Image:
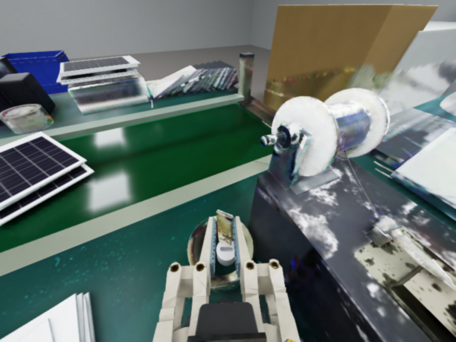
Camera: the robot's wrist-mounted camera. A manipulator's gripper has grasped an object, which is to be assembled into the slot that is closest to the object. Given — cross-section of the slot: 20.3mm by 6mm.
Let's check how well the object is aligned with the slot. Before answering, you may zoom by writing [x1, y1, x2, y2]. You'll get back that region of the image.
[160, 180, 260, 280]
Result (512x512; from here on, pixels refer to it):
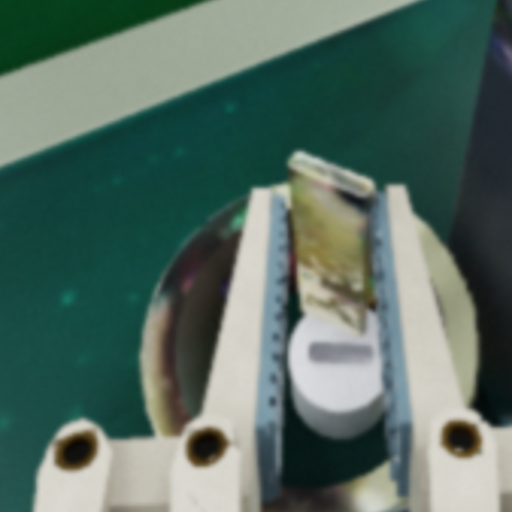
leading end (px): (333, 318)
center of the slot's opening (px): (341, 353)
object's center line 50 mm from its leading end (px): (332, 238)
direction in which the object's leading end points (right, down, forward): [0.00, 0.70, 0.72]
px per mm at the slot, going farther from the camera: 3.4
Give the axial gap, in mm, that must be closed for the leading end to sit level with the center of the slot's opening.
Hard to tell at this size: about 8 to 37 mm. A closer look would help.
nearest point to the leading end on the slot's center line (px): (341, 316)
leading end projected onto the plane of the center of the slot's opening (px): (334, 355)
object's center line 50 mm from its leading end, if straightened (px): (332, 236)
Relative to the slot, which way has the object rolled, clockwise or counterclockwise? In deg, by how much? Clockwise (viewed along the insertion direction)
clockwise, 22 deg
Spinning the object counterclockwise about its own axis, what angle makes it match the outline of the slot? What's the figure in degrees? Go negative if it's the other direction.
22
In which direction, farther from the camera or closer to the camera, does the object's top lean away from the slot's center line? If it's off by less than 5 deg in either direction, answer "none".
none
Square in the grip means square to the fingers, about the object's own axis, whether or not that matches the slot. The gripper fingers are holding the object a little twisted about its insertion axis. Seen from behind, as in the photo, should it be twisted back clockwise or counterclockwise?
Counterclockwise
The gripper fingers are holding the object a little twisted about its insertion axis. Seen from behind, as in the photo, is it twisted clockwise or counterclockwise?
Clockwise
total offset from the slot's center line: 2 mm
